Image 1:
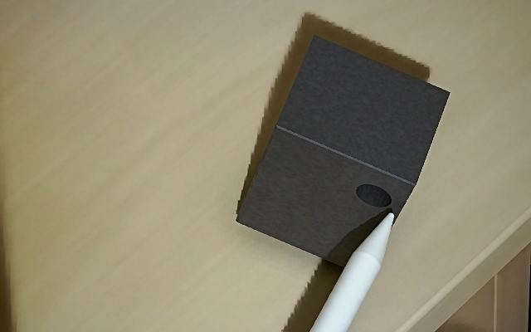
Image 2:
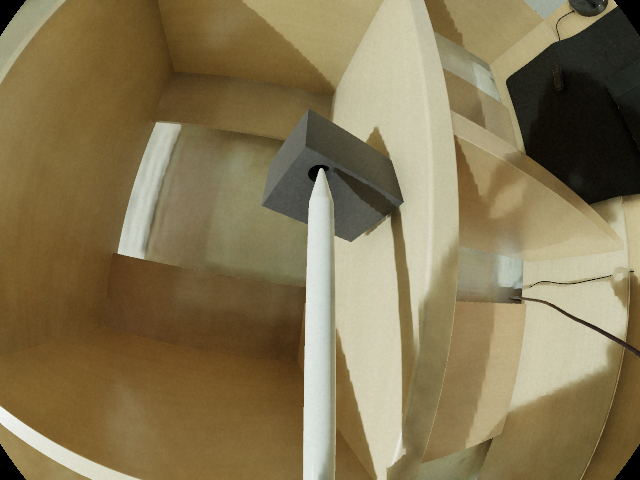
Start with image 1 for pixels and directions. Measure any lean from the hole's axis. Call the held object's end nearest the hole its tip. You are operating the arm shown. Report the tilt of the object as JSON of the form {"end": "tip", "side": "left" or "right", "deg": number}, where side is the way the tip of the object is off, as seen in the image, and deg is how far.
{"end": "tip", "side": "right", "deg": 7}
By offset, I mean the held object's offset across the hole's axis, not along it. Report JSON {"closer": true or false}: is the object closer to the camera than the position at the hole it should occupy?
{"closer": true}
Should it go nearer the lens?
No
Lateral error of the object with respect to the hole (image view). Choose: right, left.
Right
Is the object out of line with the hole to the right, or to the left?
right
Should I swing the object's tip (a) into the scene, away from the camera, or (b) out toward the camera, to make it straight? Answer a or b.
a
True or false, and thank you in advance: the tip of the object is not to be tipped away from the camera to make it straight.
False
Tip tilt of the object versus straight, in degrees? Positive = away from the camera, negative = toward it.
-4°
